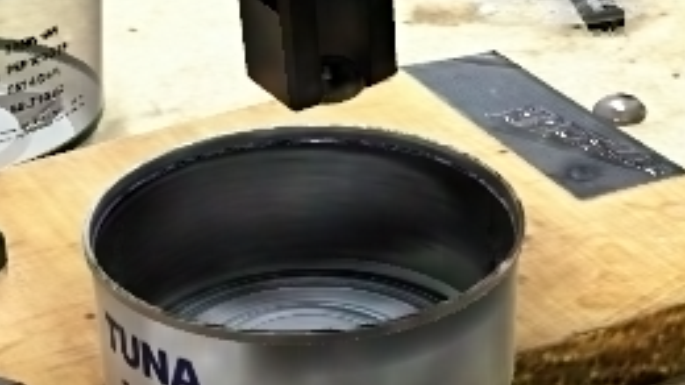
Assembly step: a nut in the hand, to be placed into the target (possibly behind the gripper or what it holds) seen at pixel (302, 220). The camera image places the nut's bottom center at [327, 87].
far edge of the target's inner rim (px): [300, 129]
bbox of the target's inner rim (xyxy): [89, 129, 517, 329]
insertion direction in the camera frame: [0.06, 0.84, 0.54]
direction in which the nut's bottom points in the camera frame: [0.08, 0.79, 0.61]
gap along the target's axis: 0.0182 m
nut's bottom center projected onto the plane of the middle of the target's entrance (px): [330, 169]
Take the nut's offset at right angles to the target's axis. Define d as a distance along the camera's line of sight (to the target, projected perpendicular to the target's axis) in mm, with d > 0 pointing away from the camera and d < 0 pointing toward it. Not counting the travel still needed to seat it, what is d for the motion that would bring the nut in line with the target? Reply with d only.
-21.9
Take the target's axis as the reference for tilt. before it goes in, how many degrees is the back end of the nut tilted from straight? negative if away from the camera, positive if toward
+4.8°
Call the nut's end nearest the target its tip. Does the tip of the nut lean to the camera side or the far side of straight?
It leans to the far side, by 4.8°.
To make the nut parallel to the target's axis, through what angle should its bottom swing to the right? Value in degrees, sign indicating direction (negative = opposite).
-0.9
